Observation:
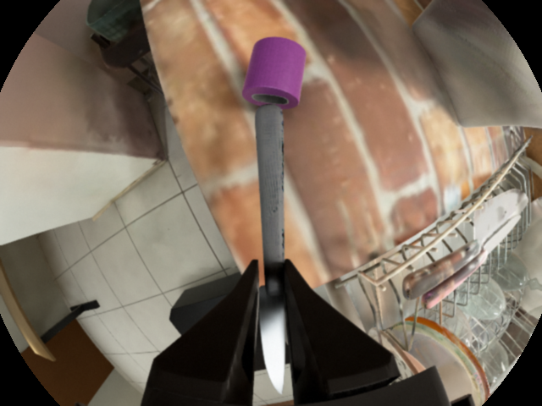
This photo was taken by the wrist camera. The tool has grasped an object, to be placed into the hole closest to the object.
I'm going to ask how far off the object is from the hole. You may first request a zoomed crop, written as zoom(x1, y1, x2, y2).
zoom(180, 50, 330, 200)
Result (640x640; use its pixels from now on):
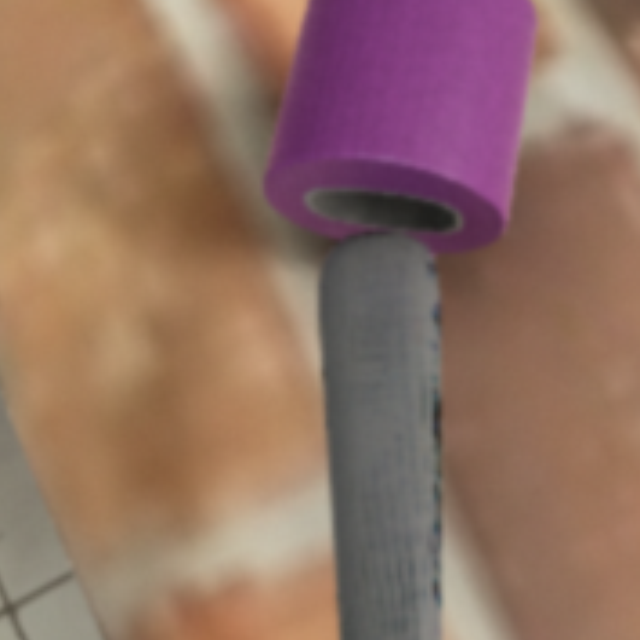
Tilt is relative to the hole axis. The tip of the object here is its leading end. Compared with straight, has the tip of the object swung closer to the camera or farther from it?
farther
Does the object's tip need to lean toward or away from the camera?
It needs to lean toward the camera.
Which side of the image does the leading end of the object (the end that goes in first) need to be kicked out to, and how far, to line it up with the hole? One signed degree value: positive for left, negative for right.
-11°
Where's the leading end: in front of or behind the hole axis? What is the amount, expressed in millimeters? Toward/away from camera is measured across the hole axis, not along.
In front, 0.4 mm
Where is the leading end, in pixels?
(377, 237)
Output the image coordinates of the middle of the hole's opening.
(383, 211)
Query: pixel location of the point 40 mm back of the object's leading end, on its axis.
(387, 544)
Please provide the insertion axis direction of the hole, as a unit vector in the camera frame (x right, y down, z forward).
[0.17, -0.98, -0.13]
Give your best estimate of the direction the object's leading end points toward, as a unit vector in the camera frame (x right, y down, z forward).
[-0.03, -1.00, 0.00]
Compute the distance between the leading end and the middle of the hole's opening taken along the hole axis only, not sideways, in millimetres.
4.1 mm
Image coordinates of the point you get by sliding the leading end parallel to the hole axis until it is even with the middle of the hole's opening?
(382, 209)
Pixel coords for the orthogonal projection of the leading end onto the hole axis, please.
(378, 239)
